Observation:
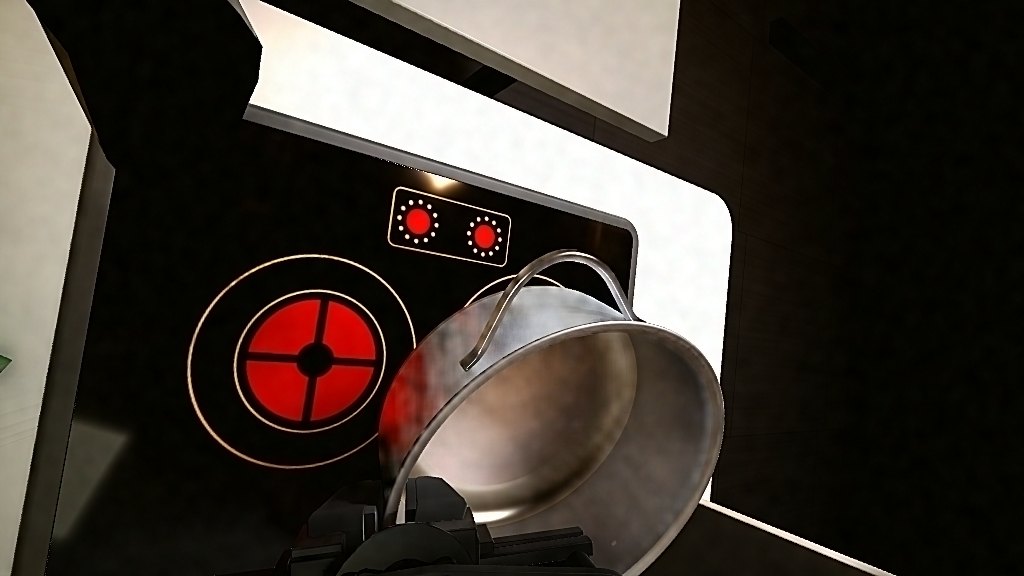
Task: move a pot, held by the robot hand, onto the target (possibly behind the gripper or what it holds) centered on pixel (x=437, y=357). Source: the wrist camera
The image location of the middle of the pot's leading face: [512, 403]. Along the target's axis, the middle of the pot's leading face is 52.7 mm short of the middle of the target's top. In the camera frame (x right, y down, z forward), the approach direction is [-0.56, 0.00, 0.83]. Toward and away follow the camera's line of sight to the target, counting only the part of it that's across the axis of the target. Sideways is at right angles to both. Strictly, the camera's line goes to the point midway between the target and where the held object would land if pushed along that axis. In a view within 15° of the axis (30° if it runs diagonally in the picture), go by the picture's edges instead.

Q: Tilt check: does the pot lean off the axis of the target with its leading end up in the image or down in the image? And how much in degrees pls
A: up, 22°

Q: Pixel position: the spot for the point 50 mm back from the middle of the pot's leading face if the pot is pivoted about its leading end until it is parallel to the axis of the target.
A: [597, 435]

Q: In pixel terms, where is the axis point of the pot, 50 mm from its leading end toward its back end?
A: [571, 489]

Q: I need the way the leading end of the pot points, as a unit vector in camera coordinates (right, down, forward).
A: [-0.38, -0.35, 0.86]

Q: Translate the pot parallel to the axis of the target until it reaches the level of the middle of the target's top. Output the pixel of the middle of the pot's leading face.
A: [454, 382]

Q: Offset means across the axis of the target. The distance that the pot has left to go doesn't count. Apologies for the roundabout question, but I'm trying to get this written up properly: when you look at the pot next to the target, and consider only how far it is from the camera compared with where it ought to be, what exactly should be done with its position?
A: Move it closer to the camera

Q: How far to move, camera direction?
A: 14.0 mm toward the camera.
